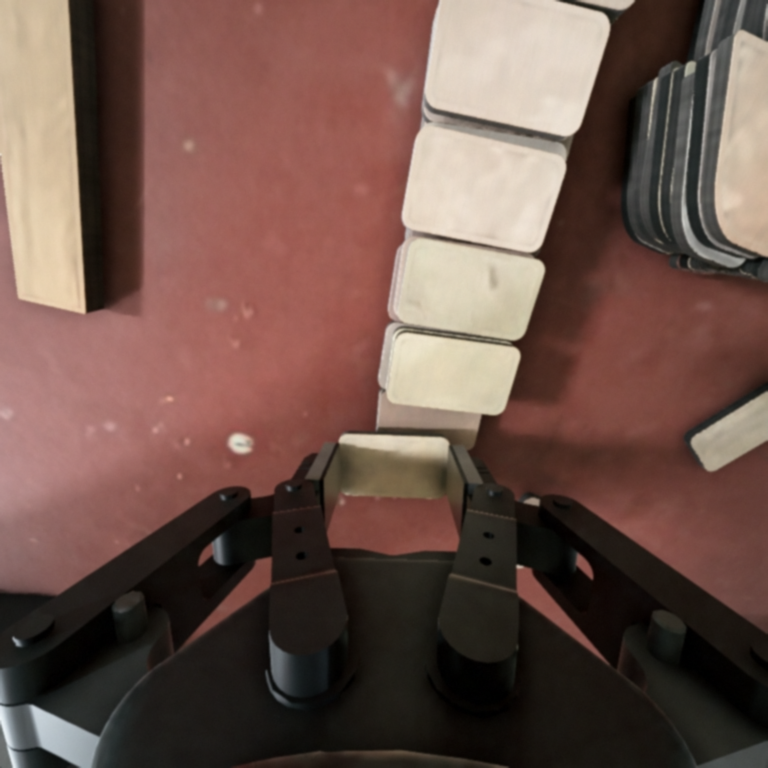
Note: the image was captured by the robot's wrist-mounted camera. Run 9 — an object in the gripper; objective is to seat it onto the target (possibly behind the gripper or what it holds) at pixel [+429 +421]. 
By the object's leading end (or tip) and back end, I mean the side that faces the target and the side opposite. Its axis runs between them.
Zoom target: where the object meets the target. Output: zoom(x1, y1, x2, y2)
zoom(270, 290, 560, 580)
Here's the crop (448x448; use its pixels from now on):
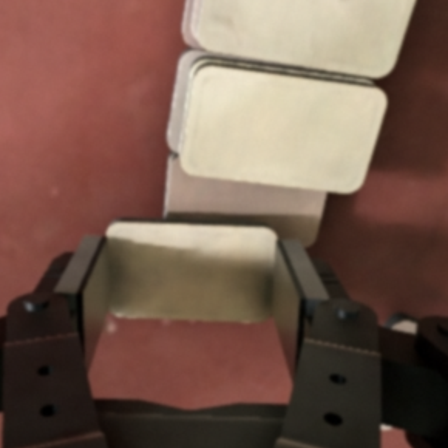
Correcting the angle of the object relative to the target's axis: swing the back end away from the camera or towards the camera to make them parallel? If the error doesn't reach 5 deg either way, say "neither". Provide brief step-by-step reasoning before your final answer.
Leading end at (190, 266)
10 mm back along its center line: (190, 281)
If it were straight, that would be at (192, 287)
The difference has a component of 6.0 px towards the camera
At about 3.05 px/mm, that's 6.0 / 3.05 = 2.0 mm
Its back end leans asin(2.0 / 10) = 12° that way, so its leading end points away from the camera
=> Away
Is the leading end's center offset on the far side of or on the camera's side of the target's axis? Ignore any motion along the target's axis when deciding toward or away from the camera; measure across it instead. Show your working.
Leading end at (190, 266), target at (246, 203)
Gap along the axis ≈ 12.4 mm
Pushed straight on, it lands at (188, 243)
Its miss has a component of 27.6 px away from the camera
Scale that way ≈ 2.83 px/mm
Offset = 27.6 / 2.83 = 9.8 mm
=> Far side
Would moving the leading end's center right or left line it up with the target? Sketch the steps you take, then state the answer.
Leading end at (190, 266), target at (246, 203)
Gap along the axis ≈ 12.4 mm
Pushed straight on, it lands at (188, 243)
Its miss has a component of 64.8 px left
Scale that way ≈ 3.26 px/mm
Offset = 64.8 / 3.26 = 19.9 mm
=> Right
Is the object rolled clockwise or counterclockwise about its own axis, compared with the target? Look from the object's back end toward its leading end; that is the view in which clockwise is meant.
Counterclockwise
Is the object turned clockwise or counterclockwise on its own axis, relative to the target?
Counterclockwise
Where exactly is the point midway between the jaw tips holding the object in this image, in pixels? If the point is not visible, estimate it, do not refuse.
(190, 275)
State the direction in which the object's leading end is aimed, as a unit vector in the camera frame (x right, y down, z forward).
[0.03, -0.19, 0.98]
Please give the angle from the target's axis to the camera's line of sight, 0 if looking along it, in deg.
30 deg
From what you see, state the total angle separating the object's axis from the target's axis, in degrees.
11 deg
